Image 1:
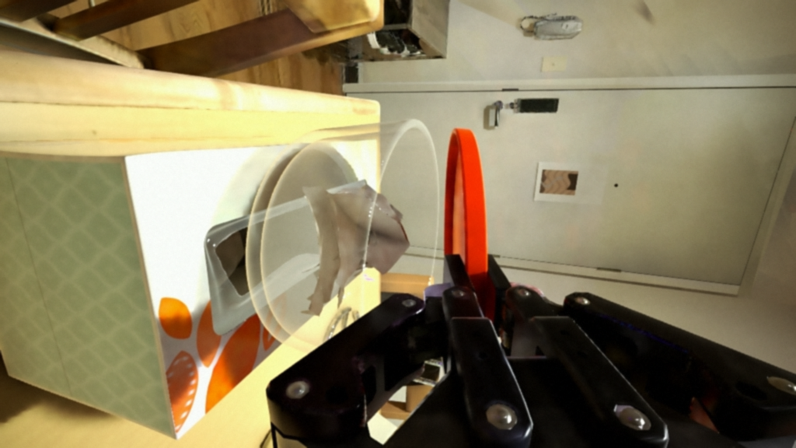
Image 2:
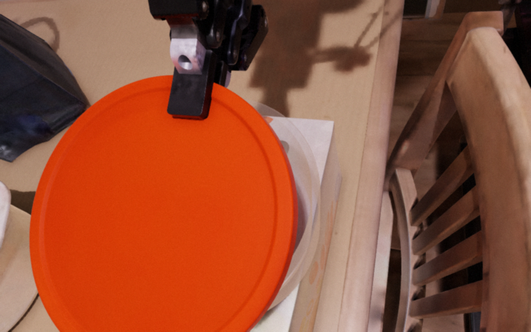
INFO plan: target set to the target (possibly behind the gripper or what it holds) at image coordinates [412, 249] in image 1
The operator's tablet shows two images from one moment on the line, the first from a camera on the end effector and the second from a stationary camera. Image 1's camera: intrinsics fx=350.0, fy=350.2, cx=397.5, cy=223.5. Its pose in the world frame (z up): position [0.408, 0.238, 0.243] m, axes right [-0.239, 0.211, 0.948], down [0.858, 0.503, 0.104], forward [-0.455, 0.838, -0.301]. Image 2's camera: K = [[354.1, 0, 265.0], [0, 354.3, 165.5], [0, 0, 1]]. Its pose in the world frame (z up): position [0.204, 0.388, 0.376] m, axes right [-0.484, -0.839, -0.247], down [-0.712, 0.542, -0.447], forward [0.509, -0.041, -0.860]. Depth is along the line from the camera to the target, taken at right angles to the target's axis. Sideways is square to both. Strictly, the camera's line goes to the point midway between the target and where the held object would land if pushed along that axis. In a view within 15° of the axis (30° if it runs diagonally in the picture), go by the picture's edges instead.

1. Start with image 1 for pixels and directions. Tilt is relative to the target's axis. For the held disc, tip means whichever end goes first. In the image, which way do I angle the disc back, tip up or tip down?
Tip up
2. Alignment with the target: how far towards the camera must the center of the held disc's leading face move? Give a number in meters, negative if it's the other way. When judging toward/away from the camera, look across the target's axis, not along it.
0.022
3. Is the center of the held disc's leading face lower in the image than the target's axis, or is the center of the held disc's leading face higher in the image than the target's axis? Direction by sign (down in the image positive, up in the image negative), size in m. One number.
0.001
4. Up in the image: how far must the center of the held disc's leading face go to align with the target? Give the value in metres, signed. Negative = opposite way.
0.001
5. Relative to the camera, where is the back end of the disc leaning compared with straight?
Away from the camera
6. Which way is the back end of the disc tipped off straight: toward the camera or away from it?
The back end is tipped away from the camera.
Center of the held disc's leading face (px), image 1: [450, 255]
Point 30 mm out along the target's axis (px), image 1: [462, 256]
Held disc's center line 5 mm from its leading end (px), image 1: [458, 255]
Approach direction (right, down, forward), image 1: [-0.95, -0.10, 0.30]
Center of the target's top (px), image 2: [197, 195]
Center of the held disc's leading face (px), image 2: [157, 213]
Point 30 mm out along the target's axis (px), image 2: [174, 174]
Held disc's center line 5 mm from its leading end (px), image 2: [152, 212]
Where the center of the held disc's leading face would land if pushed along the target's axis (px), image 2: [174, 224]
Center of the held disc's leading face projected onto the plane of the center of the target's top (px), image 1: [420, 251]
